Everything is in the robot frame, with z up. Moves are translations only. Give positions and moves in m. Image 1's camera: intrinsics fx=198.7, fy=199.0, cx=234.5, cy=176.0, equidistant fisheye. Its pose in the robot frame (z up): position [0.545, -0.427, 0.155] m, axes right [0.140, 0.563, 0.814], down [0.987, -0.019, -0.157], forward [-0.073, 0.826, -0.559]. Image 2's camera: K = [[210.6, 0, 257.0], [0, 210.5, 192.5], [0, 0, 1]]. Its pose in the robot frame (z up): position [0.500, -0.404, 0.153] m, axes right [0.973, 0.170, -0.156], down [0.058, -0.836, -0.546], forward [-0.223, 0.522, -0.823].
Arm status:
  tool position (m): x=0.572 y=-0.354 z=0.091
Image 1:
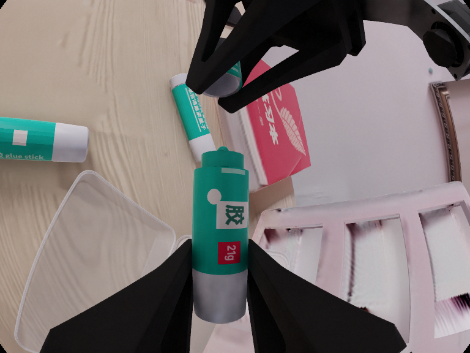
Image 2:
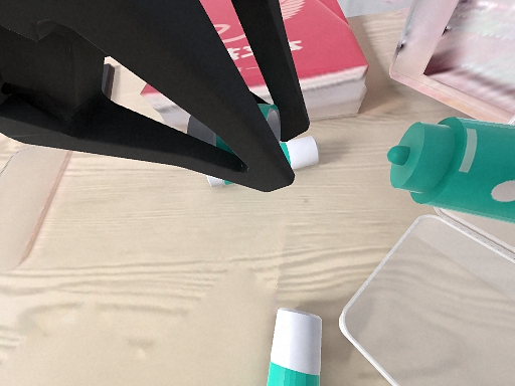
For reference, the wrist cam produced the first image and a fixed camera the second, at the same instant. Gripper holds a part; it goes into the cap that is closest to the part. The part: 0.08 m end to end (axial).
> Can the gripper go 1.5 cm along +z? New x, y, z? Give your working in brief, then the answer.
Now at x=0.572 y=-0.354 z=0.091
Move by x=0.000 y=0.000 z=0.015
x: 0.572 + 0.000 = 0.572
y: -0.354 + 0.000 = -0.354
z: 0.091 + 0.015 = 0.106
So: x=0.572 y=-0.354 z=0.106
